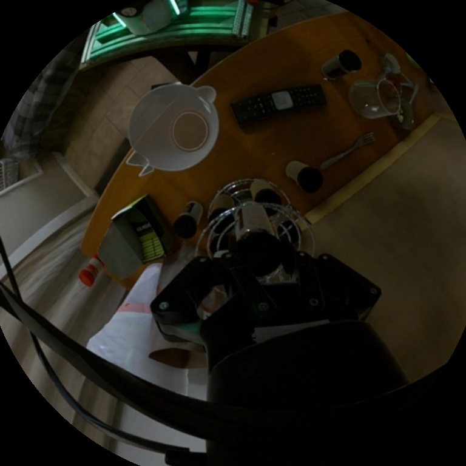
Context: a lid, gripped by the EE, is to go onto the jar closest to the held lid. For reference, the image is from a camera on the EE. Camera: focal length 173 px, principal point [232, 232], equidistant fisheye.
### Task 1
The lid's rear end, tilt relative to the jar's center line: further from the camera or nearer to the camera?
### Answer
Nearer
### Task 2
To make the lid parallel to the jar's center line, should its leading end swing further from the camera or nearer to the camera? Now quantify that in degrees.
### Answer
Nearer, 14°
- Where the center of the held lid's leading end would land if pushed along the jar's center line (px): [257, 246]
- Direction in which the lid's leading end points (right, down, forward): [0.00, -0.29, 0.96]
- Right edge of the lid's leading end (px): [280, 245]
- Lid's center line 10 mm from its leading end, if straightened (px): [259, 257]
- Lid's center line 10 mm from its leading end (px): [259, 255]
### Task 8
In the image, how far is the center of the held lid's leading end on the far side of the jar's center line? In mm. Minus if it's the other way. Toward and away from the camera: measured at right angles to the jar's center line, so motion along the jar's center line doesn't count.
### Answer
0.5
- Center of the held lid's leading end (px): [258, 250]
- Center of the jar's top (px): [256, 245]
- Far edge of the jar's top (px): [259, 261]
